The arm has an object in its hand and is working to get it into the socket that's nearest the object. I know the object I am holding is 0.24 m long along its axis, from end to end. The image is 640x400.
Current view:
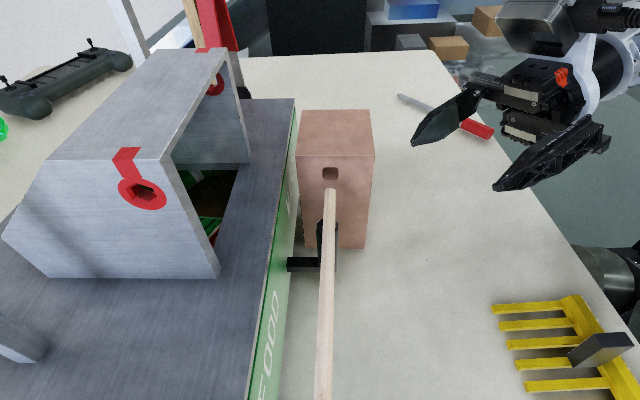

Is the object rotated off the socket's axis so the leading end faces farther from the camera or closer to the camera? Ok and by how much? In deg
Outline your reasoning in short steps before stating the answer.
If it were straight, the object would be seen about 44° from end-on
It's seen about 39° from end-on
Its back end leans 44 - 39 = 5° closer to the camera, so its leading end points farther from the camera
Final answer: Farther, 5°
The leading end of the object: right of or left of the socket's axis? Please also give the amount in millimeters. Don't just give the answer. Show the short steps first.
Leading end at (330, 192), socket at (330, 173)
Gap along the axis ≈ 18.4 mm
Pushed straight in, it lands at (330, 175)
Its miss has a component of 0.4 px right
Scale that way ≈ 1.32 px/mm
Offset = 0.4 / 1.32 = 0.3 mm
Final answer: Right, 0.3 mm
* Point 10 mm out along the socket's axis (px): (330, 182)
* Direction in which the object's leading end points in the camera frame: [0.05, -0.64, 0.77]
